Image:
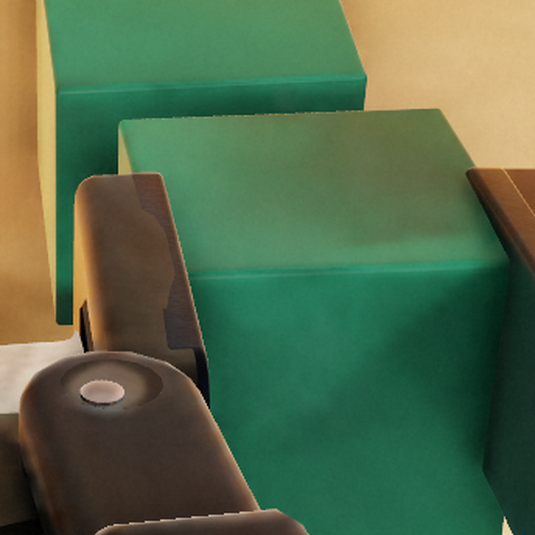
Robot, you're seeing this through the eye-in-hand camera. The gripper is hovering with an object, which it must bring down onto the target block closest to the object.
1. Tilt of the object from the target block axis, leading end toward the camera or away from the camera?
away
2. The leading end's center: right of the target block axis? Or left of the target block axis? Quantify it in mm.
5.1 mm right
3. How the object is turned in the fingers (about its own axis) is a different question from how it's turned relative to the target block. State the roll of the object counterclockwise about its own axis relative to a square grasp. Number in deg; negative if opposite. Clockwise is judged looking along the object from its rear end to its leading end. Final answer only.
0
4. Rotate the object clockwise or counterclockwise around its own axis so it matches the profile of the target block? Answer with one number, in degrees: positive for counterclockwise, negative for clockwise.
1
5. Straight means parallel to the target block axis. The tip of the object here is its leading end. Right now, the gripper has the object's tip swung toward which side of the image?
Left
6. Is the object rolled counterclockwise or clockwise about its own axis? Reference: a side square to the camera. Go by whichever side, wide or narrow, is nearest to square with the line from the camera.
clockwise
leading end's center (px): (272, 254)
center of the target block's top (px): (205, 208)
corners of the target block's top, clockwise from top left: (53, 89), (370, 74), (343, 316), (54, 329)
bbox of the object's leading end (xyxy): [113, 105, 442, 392]
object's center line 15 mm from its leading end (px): (303, 336)
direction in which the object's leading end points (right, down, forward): [-0.03, -0.47, 0.88]
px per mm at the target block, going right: 10.3
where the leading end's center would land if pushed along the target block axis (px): (256, 194)
